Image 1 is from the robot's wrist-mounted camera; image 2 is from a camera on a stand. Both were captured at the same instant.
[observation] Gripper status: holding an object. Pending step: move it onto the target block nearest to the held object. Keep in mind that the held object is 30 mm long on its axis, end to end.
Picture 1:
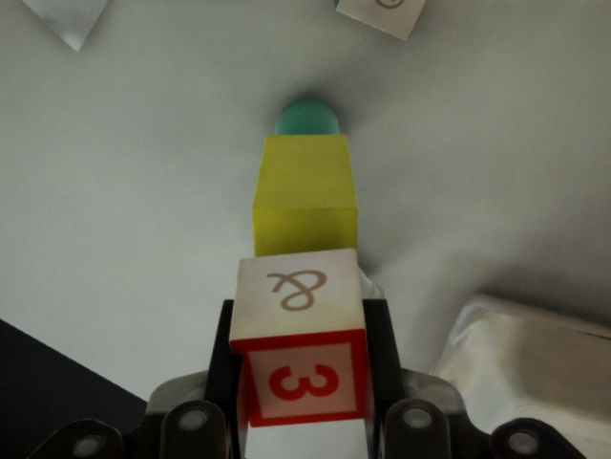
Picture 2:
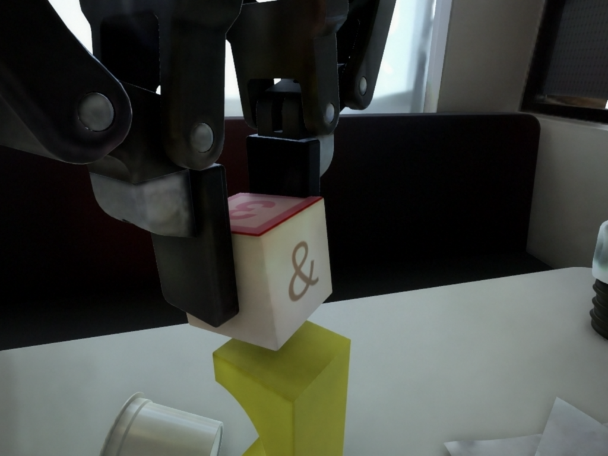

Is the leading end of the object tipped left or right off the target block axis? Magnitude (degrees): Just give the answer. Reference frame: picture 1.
left, 1°

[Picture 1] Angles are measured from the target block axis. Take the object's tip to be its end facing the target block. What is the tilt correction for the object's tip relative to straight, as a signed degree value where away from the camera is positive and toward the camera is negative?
+7°

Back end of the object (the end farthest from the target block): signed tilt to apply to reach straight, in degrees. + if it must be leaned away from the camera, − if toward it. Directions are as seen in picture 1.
-7°

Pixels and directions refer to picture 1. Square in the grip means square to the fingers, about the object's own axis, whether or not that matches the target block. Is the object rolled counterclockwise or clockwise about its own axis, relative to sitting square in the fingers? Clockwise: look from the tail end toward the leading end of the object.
counterclockwise

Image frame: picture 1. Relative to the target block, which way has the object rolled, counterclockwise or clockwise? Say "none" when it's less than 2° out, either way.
counterclockwise

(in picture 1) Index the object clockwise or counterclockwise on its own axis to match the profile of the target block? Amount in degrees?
clockwise, 5°

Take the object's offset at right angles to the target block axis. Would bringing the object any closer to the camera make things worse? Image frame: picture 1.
No

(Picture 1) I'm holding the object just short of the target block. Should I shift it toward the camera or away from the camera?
I should shift it toward the camera.
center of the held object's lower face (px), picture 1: (303, 296)
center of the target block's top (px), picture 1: (305, 254)
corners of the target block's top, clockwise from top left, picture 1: (250, 208), (358, 207), (356, 298), (255, 299)
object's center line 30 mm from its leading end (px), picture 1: (304, 382)
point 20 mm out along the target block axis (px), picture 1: (304, 294)
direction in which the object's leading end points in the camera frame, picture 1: [-0.01, -0.57, 0.82]
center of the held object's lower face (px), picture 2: (263, 308)
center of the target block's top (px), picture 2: (283, 345)
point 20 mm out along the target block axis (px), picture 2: (282, 285)
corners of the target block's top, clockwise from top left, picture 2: (210, 353), (276, 305), (352, 338), (293, 403)
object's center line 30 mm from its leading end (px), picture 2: (247, 209)
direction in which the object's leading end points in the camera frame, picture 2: [0.11, 0.94, 0.33]
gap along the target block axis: 9 mm
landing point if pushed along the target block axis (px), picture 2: (264, 334)
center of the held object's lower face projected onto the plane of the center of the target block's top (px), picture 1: (303, 278)
